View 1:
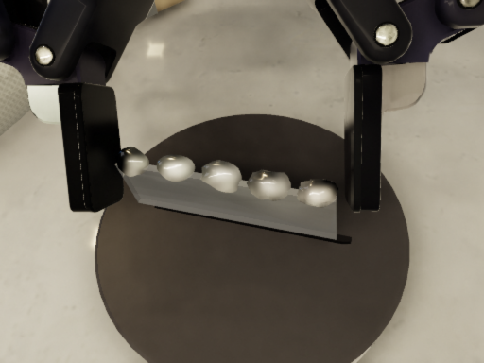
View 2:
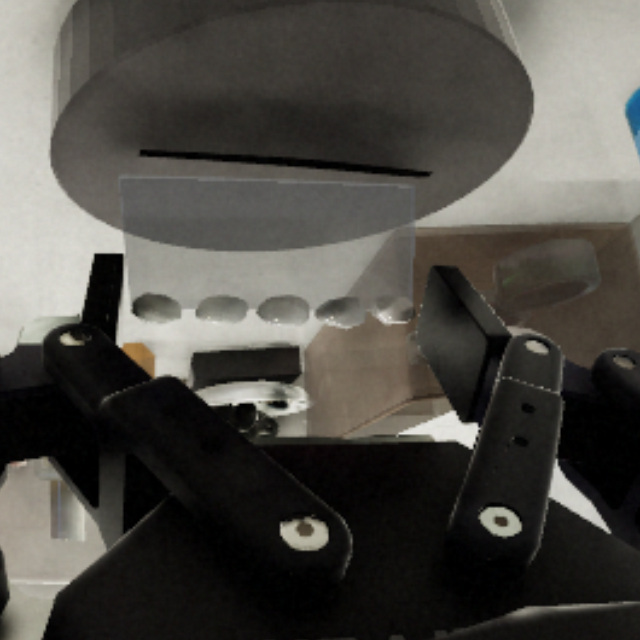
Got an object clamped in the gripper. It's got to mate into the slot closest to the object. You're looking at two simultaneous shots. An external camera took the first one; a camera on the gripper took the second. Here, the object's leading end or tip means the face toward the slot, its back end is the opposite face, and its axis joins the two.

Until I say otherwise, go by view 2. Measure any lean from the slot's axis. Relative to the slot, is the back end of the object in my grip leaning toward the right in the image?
No

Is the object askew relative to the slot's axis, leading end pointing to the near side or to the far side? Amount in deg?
near side, 8°
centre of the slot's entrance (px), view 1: (248, 221)
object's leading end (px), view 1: (234, 218)
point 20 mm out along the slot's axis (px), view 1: (245, 191)
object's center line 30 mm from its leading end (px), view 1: (224, 180)
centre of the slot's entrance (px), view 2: (297, 162)
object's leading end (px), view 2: (277, 179)
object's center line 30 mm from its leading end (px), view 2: (286, 304)
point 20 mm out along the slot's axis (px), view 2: (307, 239)
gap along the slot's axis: 3.8 mm
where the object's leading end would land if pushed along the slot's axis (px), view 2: (275, 165)
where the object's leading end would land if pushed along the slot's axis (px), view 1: (234, 223)

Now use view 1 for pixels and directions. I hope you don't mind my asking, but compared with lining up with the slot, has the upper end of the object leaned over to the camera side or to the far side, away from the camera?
Camera side

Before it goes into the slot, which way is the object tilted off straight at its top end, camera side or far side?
Camera side
